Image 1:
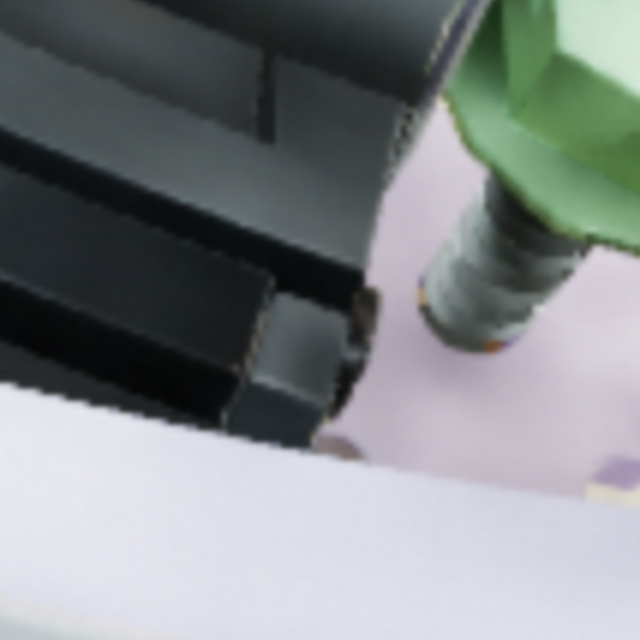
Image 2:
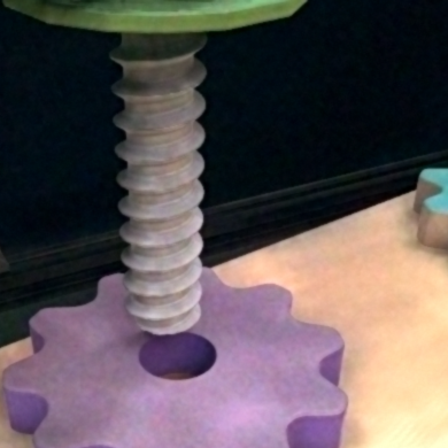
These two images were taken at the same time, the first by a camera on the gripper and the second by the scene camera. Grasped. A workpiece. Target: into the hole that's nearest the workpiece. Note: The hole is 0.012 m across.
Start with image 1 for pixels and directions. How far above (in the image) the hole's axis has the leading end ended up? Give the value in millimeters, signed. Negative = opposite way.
-2.0
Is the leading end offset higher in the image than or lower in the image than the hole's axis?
lower
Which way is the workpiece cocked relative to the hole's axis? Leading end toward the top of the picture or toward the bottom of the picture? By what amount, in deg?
down, 1°
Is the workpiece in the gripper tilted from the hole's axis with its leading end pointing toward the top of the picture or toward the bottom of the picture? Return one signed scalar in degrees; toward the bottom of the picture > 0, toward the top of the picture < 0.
+1
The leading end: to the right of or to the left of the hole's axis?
left
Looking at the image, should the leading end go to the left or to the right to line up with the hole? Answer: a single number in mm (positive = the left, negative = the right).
-2.0
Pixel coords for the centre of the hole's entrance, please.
(474, 300)
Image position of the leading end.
(472, 294)
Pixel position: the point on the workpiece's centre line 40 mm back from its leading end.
(612, 100)
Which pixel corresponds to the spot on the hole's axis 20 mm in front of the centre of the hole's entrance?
(536, 220)
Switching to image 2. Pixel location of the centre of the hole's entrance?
(177, 354)
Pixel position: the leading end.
(166, 315)
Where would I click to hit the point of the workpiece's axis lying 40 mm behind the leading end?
(161, 43)
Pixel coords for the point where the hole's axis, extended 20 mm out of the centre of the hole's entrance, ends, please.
(175, 240)
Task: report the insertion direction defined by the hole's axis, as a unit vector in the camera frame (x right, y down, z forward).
[0.00, 0.80, 0.60]
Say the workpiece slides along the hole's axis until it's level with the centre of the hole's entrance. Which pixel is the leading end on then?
(167, 345)
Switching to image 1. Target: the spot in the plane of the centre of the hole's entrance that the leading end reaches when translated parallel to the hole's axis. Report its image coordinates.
(455, 316)
